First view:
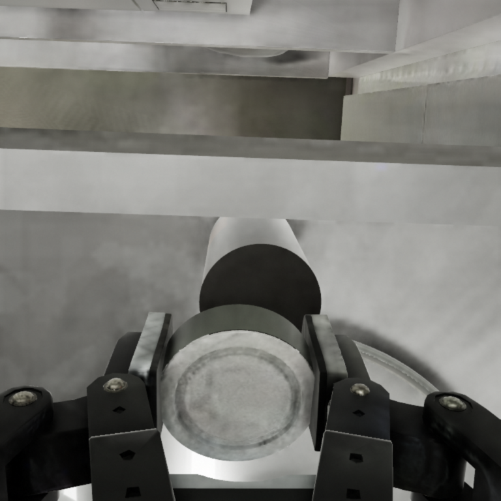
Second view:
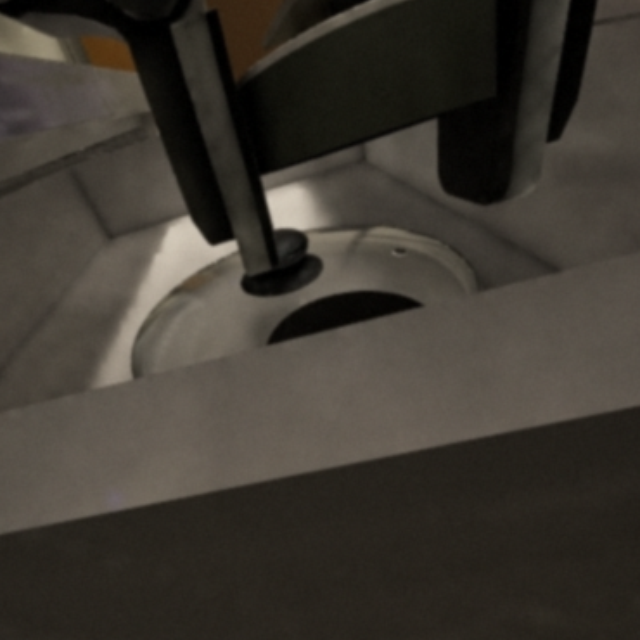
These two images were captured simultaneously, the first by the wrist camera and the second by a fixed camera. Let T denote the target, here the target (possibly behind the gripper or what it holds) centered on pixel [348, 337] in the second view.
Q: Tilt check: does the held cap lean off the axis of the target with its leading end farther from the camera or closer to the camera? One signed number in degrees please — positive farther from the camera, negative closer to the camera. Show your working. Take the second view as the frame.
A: If it were straight, the held cap would be seen about 80° from end-on
It's seen about 91° from end-on
Its tail end leans 91 - 80 = 11° farther from the camera, so its leading end points closer to the camera
Final answer: -11

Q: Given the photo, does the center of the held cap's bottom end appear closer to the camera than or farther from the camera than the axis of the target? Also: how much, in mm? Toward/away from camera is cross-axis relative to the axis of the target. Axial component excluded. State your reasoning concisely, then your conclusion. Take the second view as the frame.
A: The second view: leading end at [359, 142], target at [348, 337]
The first view: leading end at [237, 369], target at [260, 303]
Let g be the gap along the axis, d the offset away from the second view's camera, and s the offset to the right in the second view
s ≈ 6.3 mm
In the second view it looks 34.2 mm out along the axis: 0.78 g + 0.62 d - 0.03 s = 34.2
In the first view it looks 16.4 mm out along the axis: 0.31 g + 0.87 d - 0.38 s = 16.4
Solving: g = 37.6 mm, d = 8.2 mm
Final answer: Farther, 8.2 mm

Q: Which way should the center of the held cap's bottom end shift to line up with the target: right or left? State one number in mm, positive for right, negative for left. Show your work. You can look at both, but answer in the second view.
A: Leading end at [359, 142], target at [348, 337]
Gap along the axis ≈ 37.6 mm
Pushed straight on, it lands at [373, 314]
Its miss has a component of 27.6 px right
Scale that way ≈ 4.38 px/mm
Offset = 27.6 / 4.38 = 6.3 mm
Final answer: -6.3
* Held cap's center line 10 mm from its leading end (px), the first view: [237, 393]
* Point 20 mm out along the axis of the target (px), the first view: [263, 324]
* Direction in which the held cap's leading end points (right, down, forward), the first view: [-0.04, -0.42, 0.91]
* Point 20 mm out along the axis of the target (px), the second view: [337, 258]
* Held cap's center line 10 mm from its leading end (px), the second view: [349, 76]
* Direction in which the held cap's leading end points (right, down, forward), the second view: [0.28, 0.86, 0.41]
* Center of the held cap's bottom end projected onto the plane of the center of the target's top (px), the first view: [235, 321]

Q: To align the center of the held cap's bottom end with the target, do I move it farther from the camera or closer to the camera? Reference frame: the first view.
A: Closer

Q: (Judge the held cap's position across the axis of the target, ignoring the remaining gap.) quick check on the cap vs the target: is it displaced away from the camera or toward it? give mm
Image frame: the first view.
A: away from the camera, 5.4 mm

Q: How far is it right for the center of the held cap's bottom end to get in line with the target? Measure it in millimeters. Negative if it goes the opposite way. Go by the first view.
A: 8.6
